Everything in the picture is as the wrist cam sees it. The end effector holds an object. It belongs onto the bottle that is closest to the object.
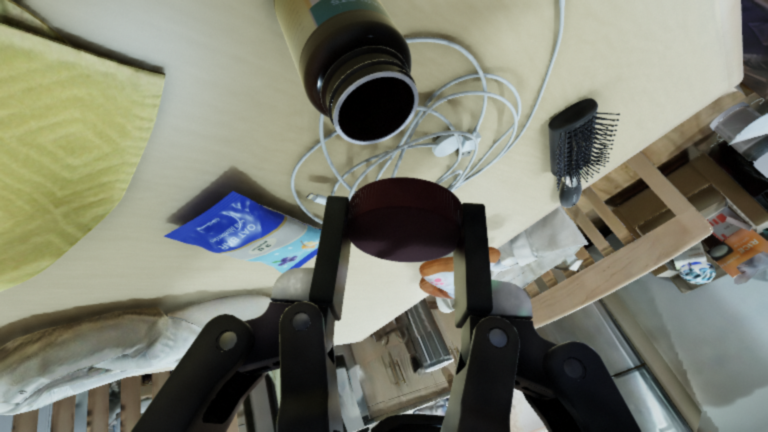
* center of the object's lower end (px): (405, 212)
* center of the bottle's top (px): (377, 111)
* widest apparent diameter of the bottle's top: 92 px
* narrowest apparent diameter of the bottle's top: 65 px
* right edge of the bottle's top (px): (418, 90)
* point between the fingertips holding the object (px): (405, 211)
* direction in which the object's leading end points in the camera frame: [0.08, -0.84, 0.53]
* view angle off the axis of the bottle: 46°
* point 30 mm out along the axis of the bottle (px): (406, 169)
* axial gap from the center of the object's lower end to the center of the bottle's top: 40 mm
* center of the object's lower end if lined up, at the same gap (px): (417, 190)
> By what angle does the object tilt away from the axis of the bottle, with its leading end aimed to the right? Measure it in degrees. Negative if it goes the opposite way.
23
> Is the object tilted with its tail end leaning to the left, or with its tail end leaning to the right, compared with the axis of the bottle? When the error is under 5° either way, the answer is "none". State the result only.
left
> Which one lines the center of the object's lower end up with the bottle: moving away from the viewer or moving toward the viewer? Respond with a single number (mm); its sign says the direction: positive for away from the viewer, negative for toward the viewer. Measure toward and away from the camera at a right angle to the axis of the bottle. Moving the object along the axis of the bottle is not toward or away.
-10
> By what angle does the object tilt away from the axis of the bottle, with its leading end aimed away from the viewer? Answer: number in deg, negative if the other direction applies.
9
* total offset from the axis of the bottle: 12 mm
